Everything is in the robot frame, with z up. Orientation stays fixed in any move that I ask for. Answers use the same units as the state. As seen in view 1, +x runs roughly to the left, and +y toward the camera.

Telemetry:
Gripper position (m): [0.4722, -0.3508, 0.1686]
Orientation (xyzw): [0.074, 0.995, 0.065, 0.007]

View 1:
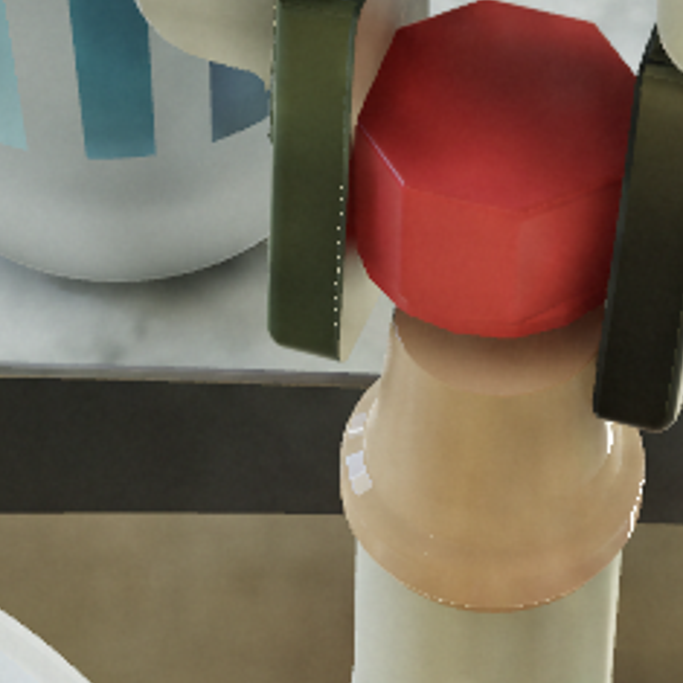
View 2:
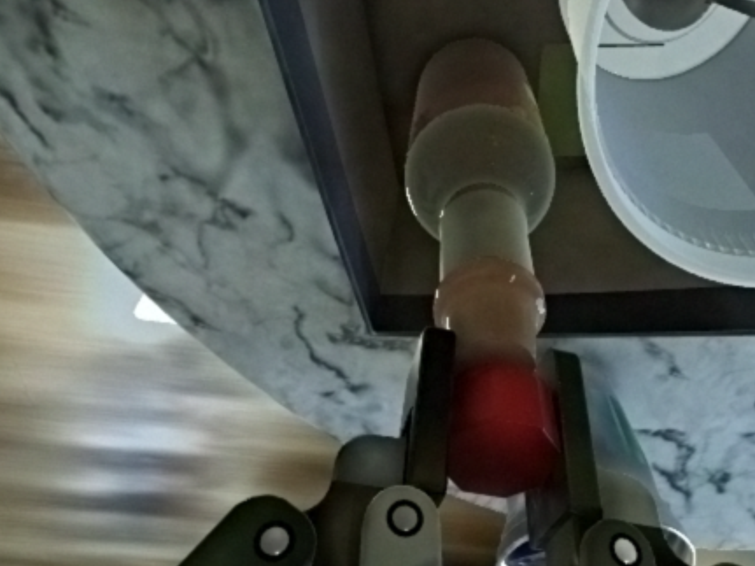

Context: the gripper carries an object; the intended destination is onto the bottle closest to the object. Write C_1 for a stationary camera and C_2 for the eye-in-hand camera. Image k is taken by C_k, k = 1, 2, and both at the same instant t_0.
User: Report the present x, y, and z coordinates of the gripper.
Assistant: [0.4722, -0.3508, 0.1686]
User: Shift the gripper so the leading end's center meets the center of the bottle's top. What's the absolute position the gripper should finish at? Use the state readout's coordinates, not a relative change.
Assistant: [0.4707, -0.3434, 0.1663]
